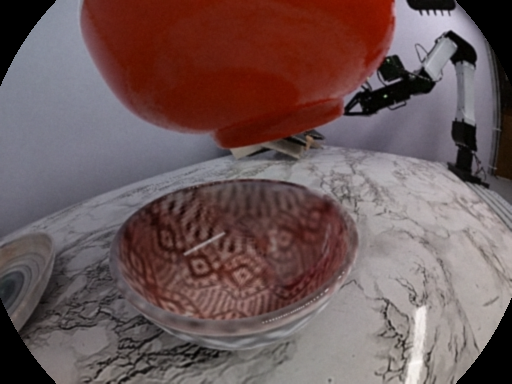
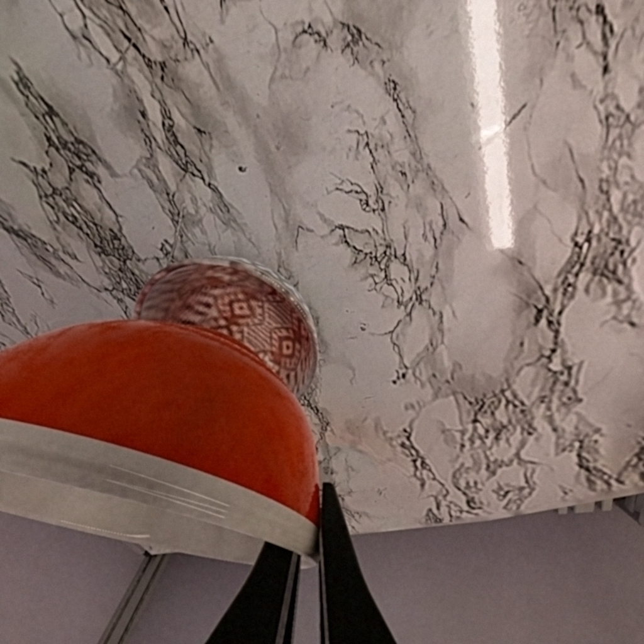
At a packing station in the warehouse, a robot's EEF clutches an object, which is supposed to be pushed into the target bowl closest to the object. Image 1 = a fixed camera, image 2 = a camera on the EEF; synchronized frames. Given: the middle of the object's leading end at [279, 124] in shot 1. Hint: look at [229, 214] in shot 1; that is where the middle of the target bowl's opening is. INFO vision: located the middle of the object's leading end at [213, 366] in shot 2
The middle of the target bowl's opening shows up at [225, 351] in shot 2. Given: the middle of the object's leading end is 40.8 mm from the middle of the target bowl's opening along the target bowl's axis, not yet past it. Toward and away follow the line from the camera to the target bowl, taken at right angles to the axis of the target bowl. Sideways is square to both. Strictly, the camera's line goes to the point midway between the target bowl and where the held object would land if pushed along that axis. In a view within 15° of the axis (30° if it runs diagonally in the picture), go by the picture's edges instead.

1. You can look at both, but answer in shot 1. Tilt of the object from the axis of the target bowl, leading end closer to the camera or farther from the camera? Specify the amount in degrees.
Farther, 5°
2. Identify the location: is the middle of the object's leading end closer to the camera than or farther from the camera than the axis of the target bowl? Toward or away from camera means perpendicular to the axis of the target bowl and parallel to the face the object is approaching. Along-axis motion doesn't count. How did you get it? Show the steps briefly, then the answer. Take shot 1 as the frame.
Shot 1: leading end at [279, 124], target bowl at [229, 214]
Shot 2: leading end at [213, 366], target bowl at [225, 351]
Let g be the gap along the axis, d the offset away from shot 1's camera, and s the offset to the right in shot 1
s ≈ 24.5 mm
In shot 1 it looks 33.3 mm out along the axis: 0.89 g + 0.45 d - 0.07 s = 33.3
In shot 2 it looks -0.4 mm across the axis (right is positive): -0.99 d - 0.15 s = -0.4
Solving: g = 41.0 mm, d = -3.3 mm
=> Closer
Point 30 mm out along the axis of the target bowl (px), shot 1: [222, 152]
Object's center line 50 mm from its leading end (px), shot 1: [241, 15]
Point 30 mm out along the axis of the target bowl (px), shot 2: [202, 382]
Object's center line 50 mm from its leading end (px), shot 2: [146, 488]
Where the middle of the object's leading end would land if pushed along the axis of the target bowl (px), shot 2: [243, 325]
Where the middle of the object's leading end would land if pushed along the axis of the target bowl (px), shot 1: [280, 214]
